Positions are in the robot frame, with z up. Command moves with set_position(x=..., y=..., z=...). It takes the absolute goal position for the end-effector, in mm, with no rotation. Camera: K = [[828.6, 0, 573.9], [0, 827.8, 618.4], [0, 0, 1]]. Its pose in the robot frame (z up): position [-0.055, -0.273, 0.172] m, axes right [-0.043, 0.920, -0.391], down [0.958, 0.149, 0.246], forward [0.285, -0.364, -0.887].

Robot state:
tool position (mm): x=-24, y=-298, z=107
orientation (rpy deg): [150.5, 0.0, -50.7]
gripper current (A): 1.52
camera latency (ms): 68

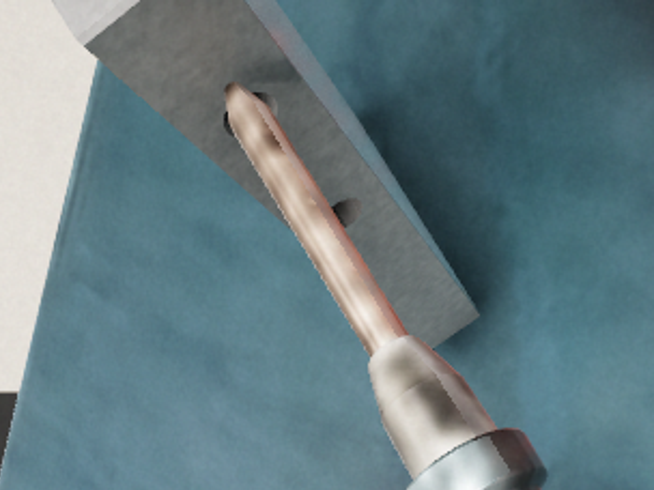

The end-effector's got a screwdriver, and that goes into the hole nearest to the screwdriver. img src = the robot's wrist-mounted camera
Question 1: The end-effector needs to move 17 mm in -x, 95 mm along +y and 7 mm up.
set_position(x=-41, y=-203, z=114)

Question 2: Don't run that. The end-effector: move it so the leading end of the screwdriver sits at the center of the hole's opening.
set_position(x=-23, y=-301, z=101)

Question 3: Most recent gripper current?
1.52 A
